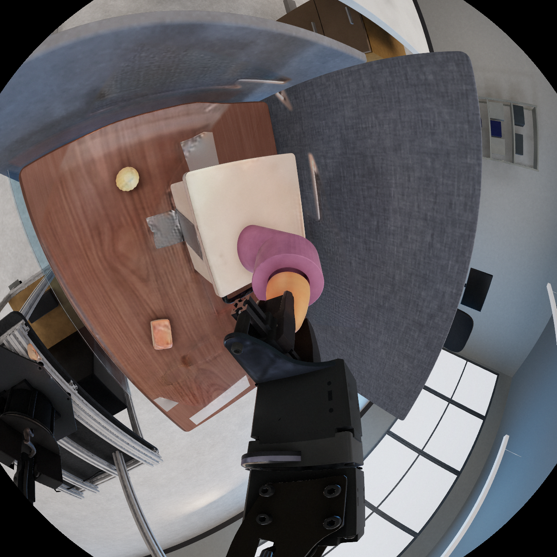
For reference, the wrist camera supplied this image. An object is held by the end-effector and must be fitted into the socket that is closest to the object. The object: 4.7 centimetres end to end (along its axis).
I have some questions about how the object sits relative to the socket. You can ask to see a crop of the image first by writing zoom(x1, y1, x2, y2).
zoom(250, 230, 350, 330)
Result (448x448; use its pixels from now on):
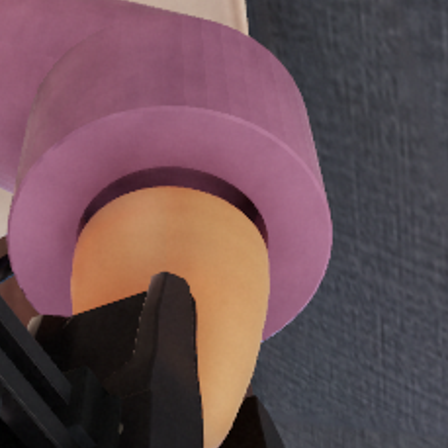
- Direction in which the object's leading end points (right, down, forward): [0.04, -0.59, 0.81]
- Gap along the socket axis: 7.8 mm
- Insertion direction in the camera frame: [0.03, -0.59, 0.81]

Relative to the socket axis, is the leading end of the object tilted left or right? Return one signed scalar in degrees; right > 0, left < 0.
1
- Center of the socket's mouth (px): (169, 249)

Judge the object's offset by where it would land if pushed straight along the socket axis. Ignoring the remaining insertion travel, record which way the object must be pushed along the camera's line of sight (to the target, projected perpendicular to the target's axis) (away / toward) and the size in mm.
Away, 2.3 mm

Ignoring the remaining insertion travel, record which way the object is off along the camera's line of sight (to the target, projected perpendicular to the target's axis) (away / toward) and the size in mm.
Toward, 2.3 mm
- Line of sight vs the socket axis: 38°
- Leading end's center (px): (168, 265)
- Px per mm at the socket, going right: 5.2
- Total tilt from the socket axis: 1°
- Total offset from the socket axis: 2.3 mm
